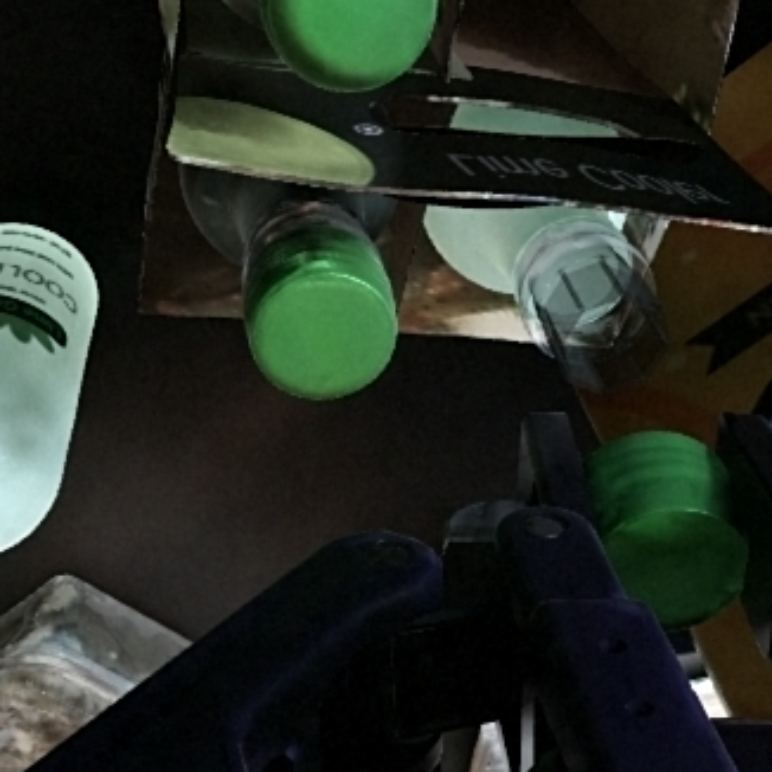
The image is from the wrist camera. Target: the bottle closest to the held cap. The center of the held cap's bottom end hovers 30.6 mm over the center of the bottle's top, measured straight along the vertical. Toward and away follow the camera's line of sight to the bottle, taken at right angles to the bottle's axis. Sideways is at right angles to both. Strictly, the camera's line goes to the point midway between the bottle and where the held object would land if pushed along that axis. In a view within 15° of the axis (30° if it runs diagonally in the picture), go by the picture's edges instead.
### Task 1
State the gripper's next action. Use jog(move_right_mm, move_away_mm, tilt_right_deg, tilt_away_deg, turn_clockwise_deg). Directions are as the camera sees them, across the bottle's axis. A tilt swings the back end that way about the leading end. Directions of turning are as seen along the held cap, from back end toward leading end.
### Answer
jog(6.9, -5.8, 9, 2, 0)
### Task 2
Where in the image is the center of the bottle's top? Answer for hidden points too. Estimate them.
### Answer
(613, 344)
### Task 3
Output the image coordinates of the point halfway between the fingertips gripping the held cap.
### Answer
(641, 471)
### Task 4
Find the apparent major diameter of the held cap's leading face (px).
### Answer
166 px
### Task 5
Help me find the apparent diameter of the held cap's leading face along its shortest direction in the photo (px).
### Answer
124 px
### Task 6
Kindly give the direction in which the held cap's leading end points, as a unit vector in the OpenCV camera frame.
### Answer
[-0.01, -0.55, 0.83]
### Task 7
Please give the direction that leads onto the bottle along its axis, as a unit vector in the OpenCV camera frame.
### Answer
[-0.16, -0.51, 0.84]
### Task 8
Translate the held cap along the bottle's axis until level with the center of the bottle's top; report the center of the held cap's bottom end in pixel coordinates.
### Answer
(591, 386)
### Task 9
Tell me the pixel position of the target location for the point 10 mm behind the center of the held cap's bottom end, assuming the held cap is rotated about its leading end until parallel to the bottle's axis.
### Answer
(667, 535)
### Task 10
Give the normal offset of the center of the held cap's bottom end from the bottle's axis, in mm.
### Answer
9.1 mm
